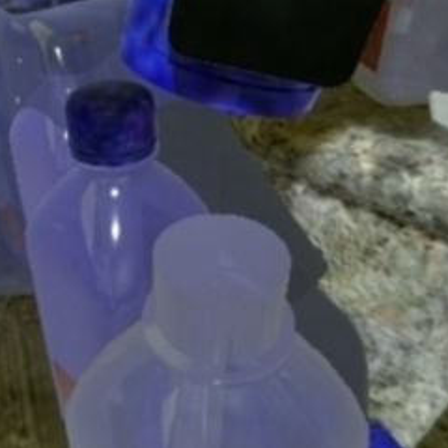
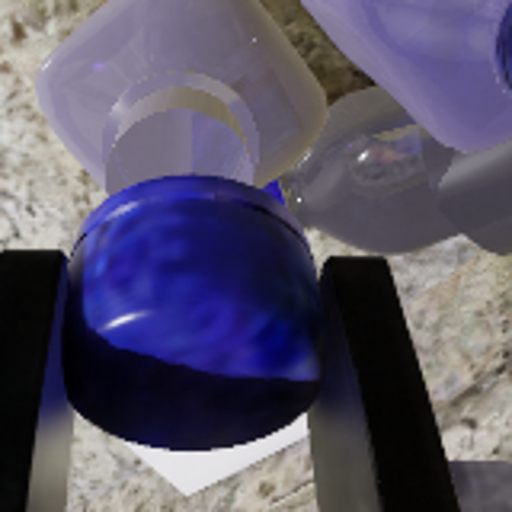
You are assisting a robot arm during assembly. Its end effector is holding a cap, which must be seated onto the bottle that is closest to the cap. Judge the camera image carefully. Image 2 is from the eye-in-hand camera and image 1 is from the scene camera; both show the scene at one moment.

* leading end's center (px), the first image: (216, 73)
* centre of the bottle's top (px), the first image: (220, 252)
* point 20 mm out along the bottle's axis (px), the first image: (225, 159)
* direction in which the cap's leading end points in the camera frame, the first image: [-0.22, 0.83, 0.52]
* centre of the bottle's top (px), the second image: (179, 180)
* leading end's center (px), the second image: (191, 271)
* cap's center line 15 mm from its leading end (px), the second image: (191, 366)
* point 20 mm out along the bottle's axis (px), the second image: (178, 232)
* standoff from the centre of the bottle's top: 35 mm
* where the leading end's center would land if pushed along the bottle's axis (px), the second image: (188, 170)
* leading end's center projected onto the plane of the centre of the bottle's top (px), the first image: (209, 247)
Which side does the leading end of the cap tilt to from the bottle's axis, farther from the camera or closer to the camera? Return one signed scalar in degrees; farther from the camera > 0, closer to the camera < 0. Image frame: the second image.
-15
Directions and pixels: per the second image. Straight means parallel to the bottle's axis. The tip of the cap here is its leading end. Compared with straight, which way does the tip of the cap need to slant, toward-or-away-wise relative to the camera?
Away from the camera
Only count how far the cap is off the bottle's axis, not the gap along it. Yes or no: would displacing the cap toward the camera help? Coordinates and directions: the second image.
No
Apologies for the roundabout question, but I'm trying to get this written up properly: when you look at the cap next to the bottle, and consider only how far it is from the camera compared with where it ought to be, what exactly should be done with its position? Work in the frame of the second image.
Move it farther from the camera
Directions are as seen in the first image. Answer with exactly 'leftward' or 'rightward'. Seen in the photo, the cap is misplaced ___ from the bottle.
leftward
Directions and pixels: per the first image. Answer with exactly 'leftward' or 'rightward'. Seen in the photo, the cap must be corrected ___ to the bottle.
rightward
